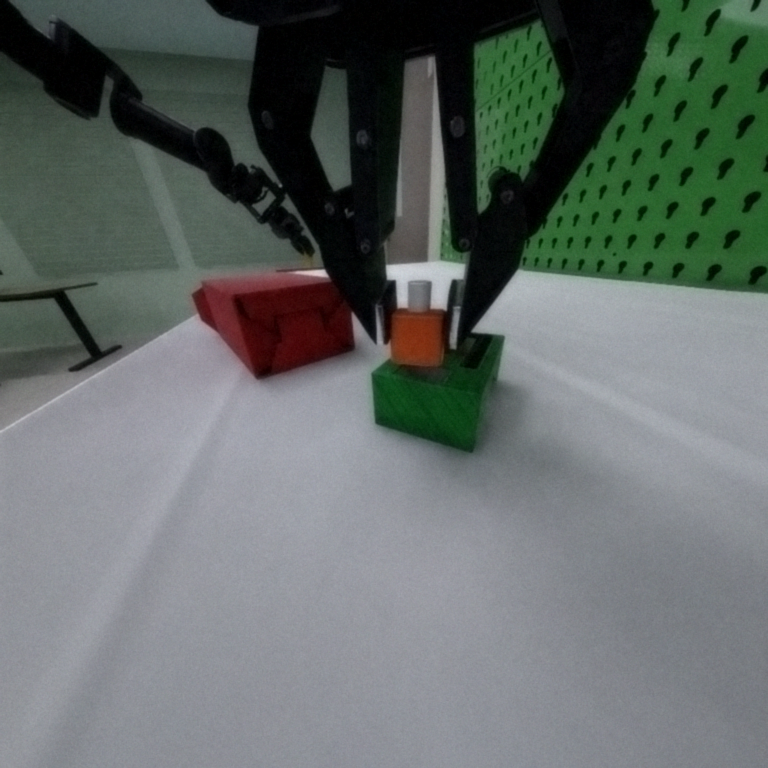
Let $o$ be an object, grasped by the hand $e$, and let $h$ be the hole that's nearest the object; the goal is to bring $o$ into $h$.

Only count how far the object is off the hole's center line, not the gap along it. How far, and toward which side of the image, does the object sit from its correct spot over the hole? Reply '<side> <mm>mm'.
left 3.2mm
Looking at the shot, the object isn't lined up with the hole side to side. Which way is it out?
Left
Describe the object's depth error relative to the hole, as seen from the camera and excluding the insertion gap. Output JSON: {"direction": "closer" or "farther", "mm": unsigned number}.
{"direction": "closer", "mm": 6.7}
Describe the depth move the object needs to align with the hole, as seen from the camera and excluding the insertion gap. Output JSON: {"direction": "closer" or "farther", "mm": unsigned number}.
{"direction": "farther", "mm": 6.7}
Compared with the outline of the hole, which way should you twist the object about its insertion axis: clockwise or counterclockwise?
Twist it clockwise.
